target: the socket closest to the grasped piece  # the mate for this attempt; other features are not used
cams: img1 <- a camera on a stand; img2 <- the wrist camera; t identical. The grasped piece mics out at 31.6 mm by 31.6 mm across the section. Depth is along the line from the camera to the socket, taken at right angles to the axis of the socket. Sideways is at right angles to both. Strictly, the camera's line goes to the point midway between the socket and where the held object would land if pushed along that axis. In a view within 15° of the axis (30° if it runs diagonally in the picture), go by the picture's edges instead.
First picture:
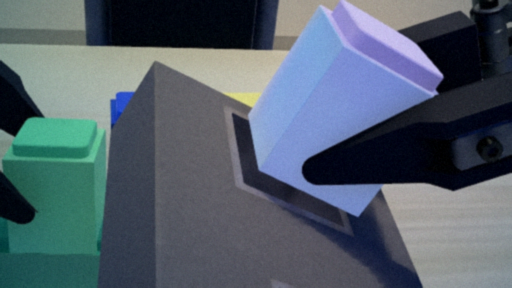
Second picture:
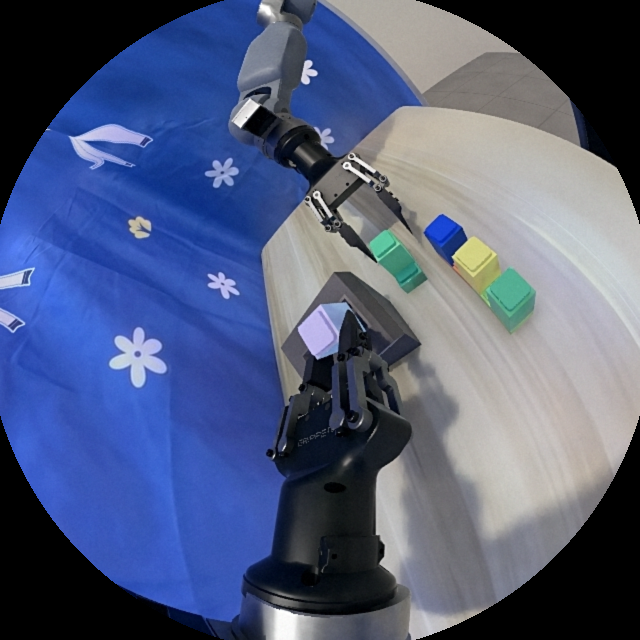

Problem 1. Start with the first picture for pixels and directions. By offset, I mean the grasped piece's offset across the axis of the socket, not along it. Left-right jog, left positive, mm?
2.4 mm
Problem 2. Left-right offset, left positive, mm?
-2.4 mm
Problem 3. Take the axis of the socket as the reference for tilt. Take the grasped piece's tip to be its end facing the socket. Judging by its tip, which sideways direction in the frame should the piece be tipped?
Left
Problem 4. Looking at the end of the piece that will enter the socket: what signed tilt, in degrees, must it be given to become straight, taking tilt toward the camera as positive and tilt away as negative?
-4°
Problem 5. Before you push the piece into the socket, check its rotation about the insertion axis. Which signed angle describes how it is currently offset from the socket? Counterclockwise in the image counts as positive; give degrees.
-5°
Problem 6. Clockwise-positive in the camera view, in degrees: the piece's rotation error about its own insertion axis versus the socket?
5°
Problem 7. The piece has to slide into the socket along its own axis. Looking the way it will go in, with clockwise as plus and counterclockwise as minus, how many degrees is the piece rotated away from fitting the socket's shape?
+5°
